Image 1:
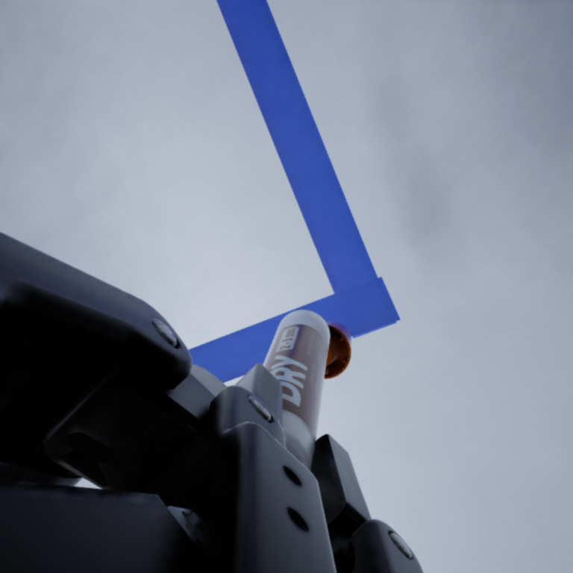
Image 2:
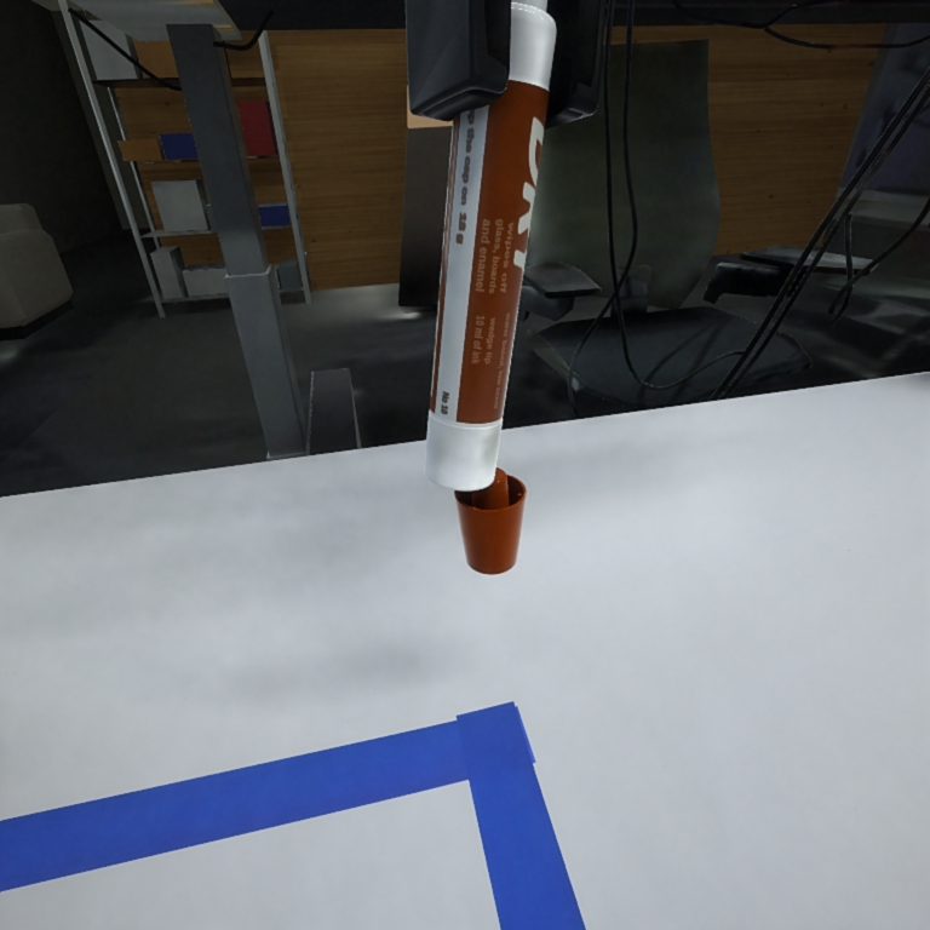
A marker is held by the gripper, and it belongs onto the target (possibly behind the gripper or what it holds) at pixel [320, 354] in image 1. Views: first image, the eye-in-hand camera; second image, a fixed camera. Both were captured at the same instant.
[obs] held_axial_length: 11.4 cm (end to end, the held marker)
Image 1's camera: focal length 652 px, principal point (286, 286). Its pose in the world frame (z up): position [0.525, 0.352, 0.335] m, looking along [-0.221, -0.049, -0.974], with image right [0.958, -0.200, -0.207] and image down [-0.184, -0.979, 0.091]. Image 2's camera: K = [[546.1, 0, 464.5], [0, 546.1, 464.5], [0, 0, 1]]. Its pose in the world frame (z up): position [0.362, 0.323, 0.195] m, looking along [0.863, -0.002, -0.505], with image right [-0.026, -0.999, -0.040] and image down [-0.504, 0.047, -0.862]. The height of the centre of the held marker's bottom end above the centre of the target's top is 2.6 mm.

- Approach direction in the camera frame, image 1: [0.21, -0.09, 0.97]
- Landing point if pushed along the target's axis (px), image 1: (305, 333)
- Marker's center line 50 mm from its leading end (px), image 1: (288, 391)
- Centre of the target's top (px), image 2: (489, 473)
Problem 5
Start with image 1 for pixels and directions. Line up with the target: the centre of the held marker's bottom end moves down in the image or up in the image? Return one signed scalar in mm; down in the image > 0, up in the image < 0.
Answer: 7
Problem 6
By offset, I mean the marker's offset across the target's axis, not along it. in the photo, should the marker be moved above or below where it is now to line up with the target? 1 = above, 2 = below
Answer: 2
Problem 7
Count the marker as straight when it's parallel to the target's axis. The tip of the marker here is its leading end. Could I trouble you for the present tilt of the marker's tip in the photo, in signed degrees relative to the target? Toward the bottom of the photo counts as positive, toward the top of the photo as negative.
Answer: -7°
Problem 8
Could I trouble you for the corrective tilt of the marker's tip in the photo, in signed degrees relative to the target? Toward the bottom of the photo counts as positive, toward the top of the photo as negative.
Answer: +7°
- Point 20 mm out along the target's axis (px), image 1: (310, 367)
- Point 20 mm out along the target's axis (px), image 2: (488, 403)
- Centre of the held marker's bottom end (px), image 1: (303, 335)
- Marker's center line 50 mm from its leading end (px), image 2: (482, 265)
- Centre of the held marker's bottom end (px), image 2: (459, 474)
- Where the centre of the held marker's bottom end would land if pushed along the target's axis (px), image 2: (459, 483)
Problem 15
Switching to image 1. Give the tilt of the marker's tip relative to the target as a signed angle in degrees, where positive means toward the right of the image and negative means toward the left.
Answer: -6°
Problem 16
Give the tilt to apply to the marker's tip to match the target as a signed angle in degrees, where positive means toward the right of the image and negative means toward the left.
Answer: +6°
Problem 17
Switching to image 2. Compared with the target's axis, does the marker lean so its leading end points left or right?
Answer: Left
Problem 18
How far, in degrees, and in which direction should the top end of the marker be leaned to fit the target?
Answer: 8° to the left
